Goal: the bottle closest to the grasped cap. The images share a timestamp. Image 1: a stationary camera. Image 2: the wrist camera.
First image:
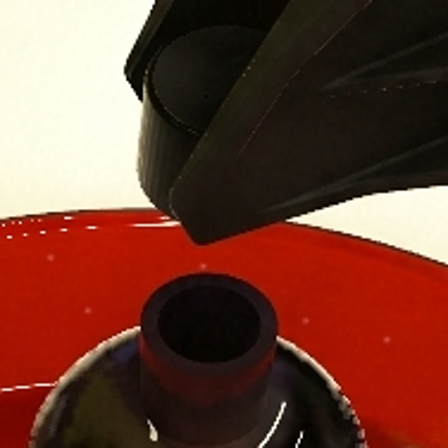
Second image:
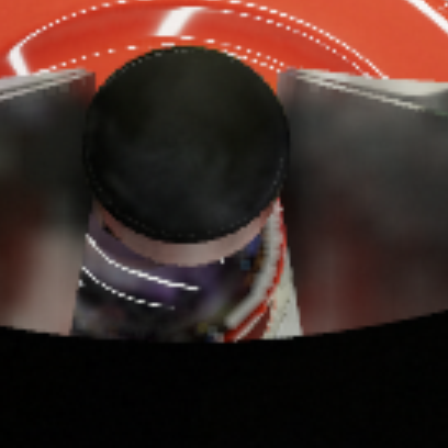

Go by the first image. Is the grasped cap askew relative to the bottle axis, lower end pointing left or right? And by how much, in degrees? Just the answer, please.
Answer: 0.8° left
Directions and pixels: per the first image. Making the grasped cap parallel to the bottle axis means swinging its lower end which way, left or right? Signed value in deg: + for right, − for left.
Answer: 0.8
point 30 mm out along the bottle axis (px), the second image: (128, 150)
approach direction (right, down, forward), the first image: [-0.08, 0.70, 0.71]
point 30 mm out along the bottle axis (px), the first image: (218, 194)
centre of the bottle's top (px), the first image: (209, 323)
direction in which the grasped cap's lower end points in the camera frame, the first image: [-0.09, 0.71, 0.70]
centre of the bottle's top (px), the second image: (138, 197)
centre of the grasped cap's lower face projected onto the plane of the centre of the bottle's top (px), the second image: (186, 213)
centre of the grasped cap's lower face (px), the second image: (186, 176)
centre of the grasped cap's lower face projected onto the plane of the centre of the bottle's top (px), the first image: (213, 283)
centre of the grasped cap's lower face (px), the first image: (221, 172)
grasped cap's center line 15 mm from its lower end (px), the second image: (186, 149)
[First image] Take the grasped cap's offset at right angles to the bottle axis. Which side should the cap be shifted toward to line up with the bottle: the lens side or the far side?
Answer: the lens side
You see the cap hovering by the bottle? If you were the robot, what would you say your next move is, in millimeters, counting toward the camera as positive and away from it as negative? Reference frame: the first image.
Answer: +8.6 mm
